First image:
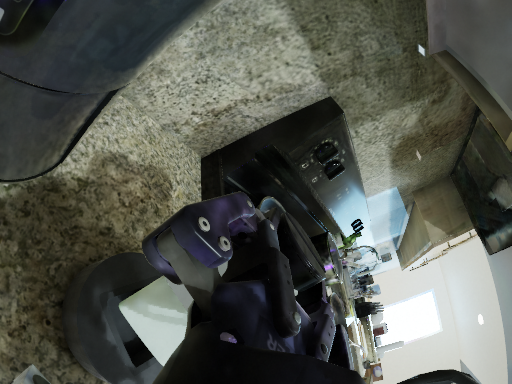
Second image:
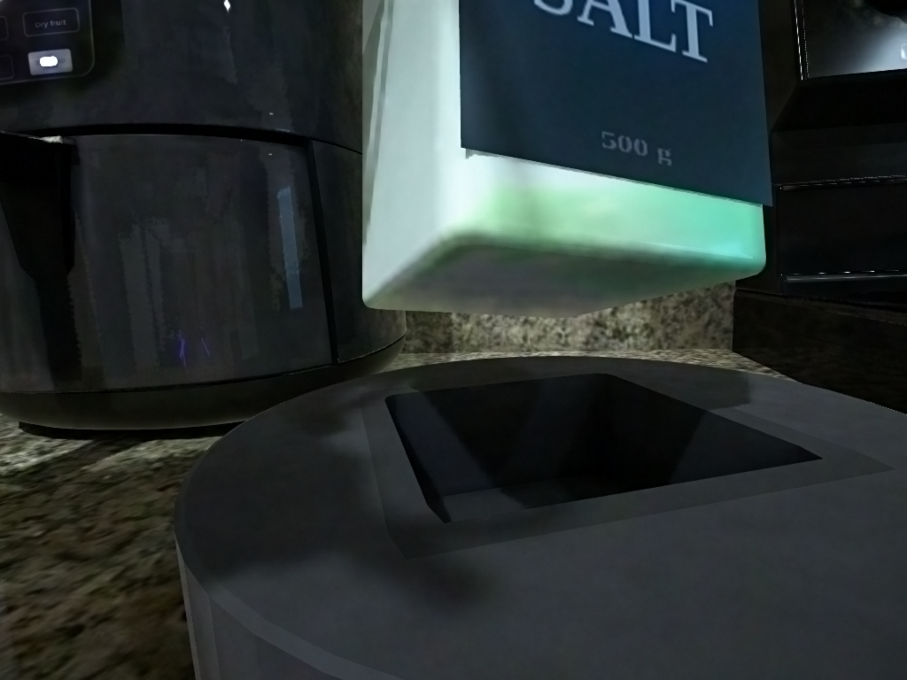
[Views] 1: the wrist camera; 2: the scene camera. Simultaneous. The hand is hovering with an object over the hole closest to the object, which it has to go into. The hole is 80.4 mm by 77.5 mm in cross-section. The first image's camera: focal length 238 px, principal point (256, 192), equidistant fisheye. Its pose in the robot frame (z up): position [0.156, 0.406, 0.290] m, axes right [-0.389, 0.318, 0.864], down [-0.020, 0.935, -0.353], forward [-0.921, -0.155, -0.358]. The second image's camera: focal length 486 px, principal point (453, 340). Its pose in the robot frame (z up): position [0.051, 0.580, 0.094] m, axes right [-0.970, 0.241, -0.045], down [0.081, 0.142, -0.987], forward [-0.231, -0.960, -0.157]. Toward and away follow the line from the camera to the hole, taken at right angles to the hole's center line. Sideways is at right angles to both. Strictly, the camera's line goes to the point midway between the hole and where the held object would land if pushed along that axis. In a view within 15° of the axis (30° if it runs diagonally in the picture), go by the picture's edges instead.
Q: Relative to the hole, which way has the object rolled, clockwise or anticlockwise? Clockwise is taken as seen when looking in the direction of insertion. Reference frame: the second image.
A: anticlockwise
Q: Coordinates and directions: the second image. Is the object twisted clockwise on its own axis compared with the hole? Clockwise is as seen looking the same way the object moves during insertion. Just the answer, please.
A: no
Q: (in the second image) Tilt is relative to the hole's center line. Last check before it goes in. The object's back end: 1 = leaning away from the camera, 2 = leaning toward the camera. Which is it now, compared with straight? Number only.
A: 1
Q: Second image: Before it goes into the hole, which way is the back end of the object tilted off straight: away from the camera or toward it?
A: The back end is tilted 15° away from the camera.
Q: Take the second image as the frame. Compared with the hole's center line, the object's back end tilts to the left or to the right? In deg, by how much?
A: left, 1°
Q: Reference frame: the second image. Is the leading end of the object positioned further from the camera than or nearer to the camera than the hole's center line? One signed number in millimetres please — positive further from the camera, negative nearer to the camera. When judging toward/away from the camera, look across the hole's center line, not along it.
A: 2
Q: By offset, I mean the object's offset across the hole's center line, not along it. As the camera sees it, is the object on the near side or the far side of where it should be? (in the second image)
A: the far side
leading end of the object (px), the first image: (159, 320)
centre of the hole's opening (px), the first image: (145, 323)
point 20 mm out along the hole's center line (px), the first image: (156, 323)
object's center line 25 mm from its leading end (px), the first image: (174, 314)
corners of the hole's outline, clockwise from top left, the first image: (105, 299), (157, 281), (179, 339), (135, 368)
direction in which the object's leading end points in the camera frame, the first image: [-0.80, 0.56, 0.22]
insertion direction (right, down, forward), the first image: [-0.86, 0.35, 0.36]
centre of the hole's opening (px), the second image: (552, 419)
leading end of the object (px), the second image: (532, 294)
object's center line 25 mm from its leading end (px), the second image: (529, 197)
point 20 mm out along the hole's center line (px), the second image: (551, 341)
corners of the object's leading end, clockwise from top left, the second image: (360, 309), (453, 236), (776, 273), (566, 319)
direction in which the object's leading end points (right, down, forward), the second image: [0.01, 1.00, -0.09]
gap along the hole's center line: 31 mm
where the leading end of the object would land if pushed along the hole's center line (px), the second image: (534, 416)
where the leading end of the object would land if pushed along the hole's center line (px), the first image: (142, 320)
